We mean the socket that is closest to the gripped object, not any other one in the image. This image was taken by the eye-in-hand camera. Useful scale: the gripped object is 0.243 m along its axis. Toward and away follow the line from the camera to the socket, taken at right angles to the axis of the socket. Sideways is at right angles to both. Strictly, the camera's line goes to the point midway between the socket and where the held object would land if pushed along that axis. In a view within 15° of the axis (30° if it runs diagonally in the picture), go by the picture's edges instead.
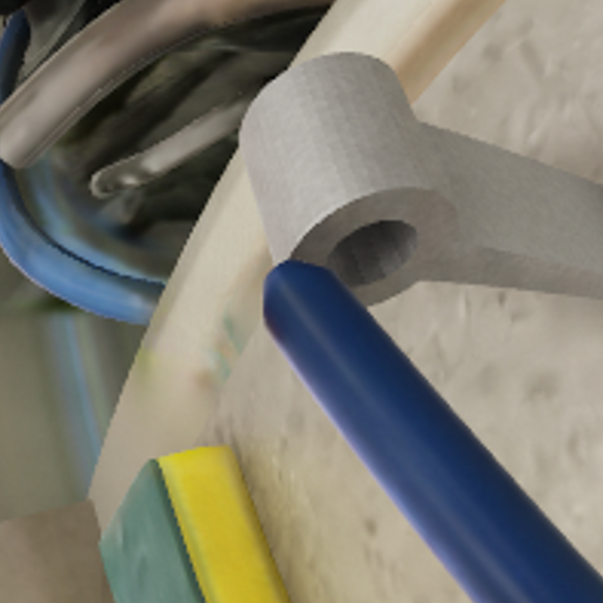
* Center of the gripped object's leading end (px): [281, 276]
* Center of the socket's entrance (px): [372, 254]
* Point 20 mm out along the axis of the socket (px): [424, 380]
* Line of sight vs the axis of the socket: 54 degrees
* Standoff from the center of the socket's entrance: 2.4 mm
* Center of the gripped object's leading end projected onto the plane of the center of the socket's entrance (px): [277, 262]
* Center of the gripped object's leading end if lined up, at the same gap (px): [377, 268]
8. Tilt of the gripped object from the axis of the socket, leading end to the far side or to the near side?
Near side
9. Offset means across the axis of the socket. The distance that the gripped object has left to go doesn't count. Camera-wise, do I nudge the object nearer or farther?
farther
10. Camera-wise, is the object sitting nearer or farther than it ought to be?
nearer
